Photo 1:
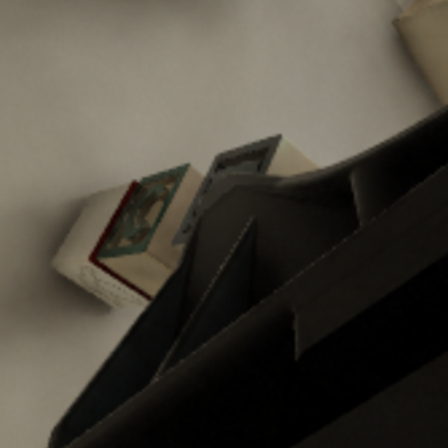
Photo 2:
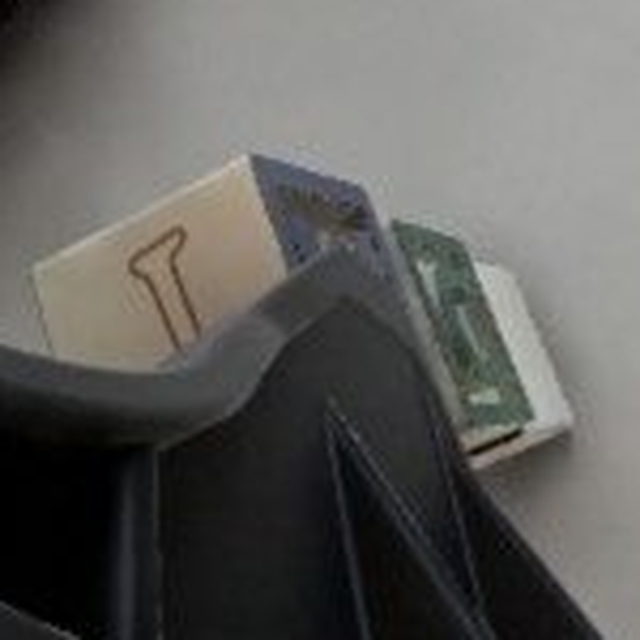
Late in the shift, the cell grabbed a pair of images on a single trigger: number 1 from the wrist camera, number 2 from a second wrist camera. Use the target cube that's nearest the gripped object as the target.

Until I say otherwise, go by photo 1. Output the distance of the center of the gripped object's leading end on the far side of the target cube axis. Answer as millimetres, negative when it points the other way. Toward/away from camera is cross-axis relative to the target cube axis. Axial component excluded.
2.4
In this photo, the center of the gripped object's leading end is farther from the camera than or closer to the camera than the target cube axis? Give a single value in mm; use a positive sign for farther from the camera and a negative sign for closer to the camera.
2.4
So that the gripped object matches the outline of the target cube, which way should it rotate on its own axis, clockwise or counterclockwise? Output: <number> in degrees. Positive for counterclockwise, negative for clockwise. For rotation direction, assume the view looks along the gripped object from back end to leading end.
1
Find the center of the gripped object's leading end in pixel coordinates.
(234, 227)
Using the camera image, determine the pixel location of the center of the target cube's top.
(206, 233)
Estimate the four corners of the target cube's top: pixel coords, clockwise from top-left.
(190, 161), (261, 217), (223, 308), (142, 251)
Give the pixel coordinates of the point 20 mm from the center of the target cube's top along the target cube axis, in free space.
(248, 226)
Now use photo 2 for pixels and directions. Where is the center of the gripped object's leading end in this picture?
(301, 347)
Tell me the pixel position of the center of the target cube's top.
(330, 366)
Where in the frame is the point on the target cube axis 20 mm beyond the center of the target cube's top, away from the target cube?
(259, 364)
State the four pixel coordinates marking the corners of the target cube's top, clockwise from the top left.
(199, 308), (390, 214), (474, 428), (269, 512)
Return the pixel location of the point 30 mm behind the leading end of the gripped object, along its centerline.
(167, 342)
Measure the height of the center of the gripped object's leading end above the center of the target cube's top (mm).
10.4 mm
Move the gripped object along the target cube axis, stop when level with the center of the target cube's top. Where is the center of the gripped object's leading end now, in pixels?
(336, 349)
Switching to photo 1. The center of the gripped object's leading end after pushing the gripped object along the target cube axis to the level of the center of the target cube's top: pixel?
(213, 231)
